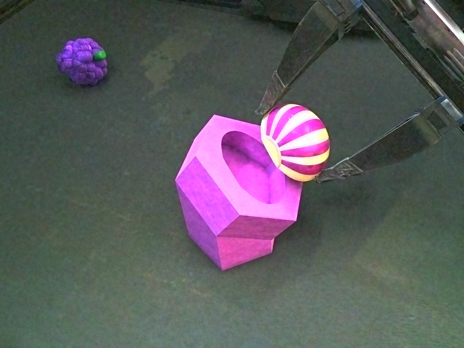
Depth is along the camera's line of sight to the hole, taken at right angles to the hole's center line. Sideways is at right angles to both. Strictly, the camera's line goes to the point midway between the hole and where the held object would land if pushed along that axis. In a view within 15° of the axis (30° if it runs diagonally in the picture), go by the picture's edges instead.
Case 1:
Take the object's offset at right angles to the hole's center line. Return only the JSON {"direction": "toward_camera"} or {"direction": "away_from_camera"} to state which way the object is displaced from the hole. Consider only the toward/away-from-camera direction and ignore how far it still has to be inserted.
{"direction": "away_from_camera"}

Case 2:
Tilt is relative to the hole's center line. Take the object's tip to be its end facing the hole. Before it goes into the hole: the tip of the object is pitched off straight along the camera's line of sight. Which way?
Away from the lens

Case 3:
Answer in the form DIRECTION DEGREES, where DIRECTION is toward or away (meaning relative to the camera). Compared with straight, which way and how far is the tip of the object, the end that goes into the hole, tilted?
away 17
